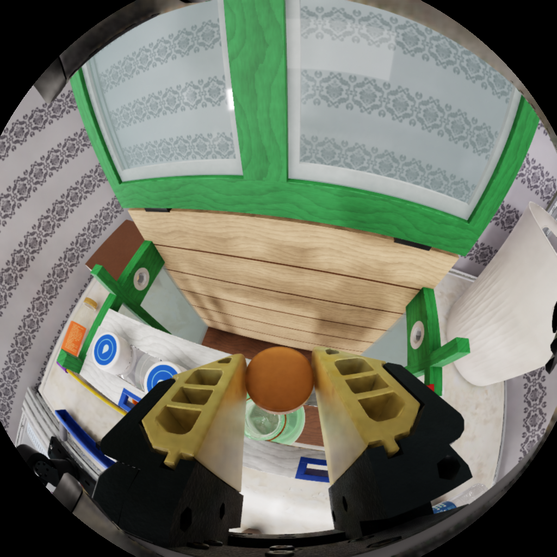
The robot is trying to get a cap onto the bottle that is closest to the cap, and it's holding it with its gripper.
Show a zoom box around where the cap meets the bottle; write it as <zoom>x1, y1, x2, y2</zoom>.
<zoom>200, 290, 400, 490</zoom>
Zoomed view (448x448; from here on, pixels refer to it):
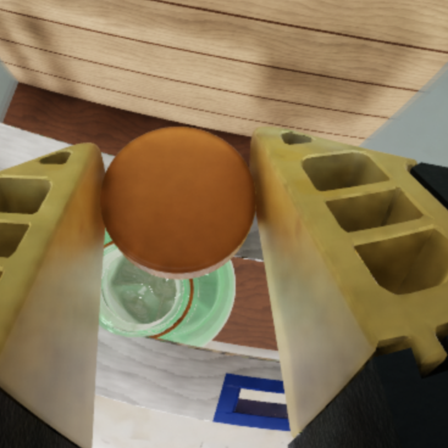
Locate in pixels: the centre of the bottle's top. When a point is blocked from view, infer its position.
(131,289)
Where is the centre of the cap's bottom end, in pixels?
(179,209)
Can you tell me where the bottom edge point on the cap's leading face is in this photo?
(179,279)
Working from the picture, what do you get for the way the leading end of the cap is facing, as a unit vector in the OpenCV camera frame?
[0.03, 0.64, 0.77]
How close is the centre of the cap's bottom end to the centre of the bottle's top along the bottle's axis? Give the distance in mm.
Can't tell exactly from nearly end-on: probably 16 to 29 mm. A look from the side would settle it.
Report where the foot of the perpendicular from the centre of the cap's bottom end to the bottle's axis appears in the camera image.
(119,292)
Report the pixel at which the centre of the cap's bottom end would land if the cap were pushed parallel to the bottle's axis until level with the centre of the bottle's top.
(181,220)
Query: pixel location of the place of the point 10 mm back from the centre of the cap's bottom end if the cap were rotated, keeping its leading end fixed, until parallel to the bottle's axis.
(177,203)
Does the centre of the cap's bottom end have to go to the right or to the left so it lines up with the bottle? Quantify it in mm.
Left, 12.0 mm
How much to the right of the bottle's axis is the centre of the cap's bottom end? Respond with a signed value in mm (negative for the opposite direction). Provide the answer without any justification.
+12.0
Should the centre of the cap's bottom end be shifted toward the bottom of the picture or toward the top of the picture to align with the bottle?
Down
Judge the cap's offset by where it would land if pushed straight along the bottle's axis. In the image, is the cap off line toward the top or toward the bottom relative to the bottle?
Toward the top
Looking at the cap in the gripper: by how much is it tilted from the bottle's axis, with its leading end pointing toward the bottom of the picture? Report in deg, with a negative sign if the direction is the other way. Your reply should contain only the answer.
+5
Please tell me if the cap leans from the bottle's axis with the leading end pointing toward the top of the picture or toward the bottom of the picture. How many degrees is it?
Down, 5°
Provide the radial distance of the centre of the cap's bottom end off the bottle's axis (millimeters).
21.7 mm
